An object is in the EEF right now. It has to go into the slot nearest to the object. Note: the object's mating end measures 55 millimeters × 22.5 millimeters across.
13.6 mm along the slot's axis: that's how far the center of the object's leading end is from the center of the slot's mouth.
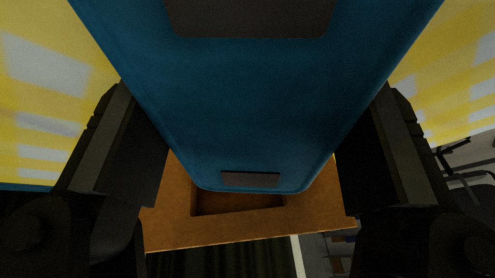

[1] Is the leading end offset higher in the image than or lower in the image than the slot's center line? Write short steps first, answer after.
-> Leading end at [251, 173], slot at [237, 190]
Gap along the axis ≈ 13.6 mm
Pushed straight in, it lands at [251, 180]
Its miss has a component of 9.5 px toward the top of the picture
Scale that way ≈ 1.63 px/mm
Offset = 9.5 / 1.63 = 5.8 mm
Answer: higher
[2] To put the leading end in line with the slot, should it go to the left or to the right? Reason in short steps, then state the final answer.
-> Leading end at [251, 173], slot at [237, 190]
Gap along the axis ≈ 13.6 mm
Pushed straight in, it lands at [251, 180]
Its miss has a component of 13.5 px to the right
Scale that way ≈ 1.63 px/mm
Offset = 13.5 / 1.63 = 8.3 mm
Answer: left
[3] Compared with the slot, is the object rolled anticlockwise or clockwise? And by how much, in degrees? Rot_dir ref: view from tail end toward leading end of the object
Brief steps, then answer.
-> Across its leading end, its midline runs from [212, 172] to [290, 175]
Matched to the slot, that would run from [212, 178] to [289, 169]
So it's rolled about 9° clockwise
Answer: clockwise, 9 deg
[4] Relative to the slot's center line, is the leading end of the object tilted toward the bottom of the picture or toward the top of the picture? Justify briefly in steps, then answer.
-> Leading end at [251, 173]
50 mm back along its center line: [251, 114]
If it were straight, that would be at [252, 125]
The difference has a component of 11.7 px toward the top of the picture
At about 2.52 px/mm, that's 11.7 / 2.52 = 4.6 mm
Its tail end leans asin(4.6 / 50) = 5° that way, so its leading end points toward the bottom of the picture
Answer: down
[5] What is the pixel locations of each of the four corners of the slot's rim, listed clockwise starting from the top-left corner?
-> [191, 176], [280, 166], [288, 205], [189, 217]
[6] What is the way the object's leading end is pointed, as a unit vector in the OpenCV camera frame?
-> [0.02, 0.55, 0.83]
